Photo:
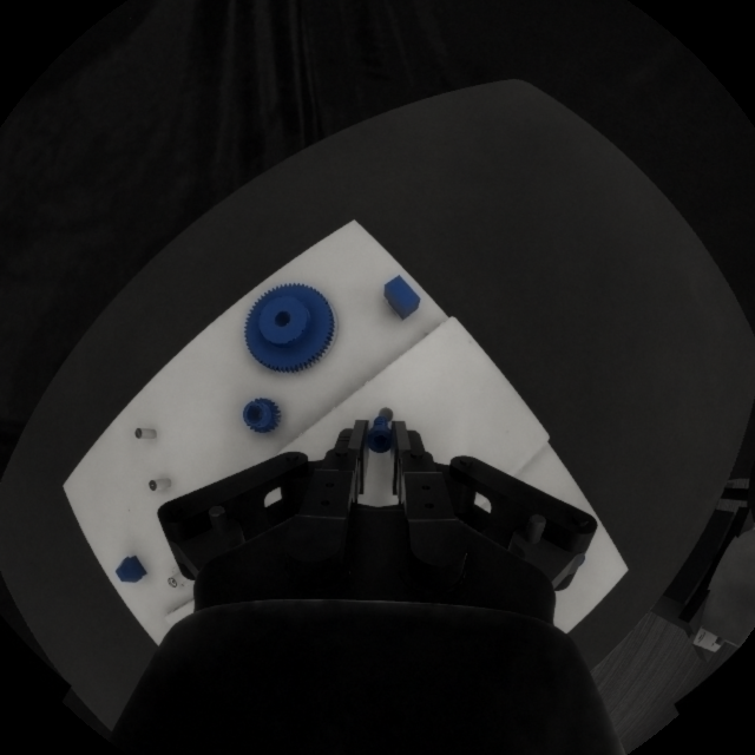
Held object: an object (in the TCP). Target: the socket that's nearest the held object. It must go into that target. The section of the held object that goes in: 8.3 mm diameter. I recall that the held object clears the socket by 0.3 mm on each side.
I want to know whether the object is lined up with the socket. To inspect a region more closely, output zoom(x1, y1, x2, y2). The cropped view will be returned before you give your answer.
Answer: zoom(310, 340, 430, 460)
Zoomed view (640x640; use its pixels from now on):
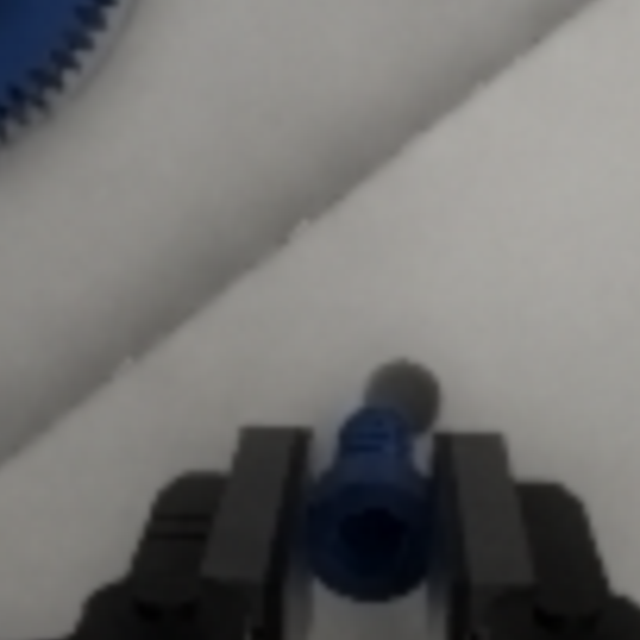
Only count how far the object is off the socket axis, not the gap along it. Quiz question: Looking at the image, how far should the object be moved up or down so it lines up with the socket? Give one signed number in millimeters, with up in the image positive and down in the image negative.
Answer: +5 mm
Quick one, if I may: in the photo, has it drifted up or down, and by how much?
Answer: Down, 5 mm
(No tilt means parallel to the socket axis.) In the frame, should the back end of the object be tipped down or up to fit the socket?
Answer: up
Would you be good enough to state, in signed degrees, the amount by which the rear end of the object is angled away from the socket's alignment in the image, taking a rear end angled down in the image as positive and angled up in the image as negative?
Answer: +22°
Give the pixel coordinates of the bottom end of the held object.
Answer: (374, 440)
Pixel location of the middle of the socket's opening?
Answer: (401, 400)
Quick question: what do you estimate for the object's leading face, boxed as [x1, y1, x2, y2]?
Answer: [337, 404, 412, 474]
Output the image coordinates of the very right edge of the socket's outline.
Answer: (441, 400)
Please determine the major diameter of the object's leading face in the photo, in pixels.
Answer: 75
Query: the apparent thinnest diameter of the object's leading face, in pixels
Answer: 69
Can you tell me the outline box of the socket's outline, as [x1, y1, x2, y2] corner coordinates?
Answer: [361, 360, 440, 440]
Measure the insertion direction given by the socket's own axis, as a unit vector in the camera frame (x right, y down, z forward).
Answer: [0.00, 0.18, 0.98]
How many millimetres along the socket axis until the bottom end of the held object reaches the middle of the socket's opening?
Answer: Can't tell exactly when looking along the axis: about 0 to 11 mm. A side view would help.
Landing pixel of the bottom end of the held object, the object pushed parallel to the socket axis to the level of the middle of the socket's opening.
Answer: (374, 441)
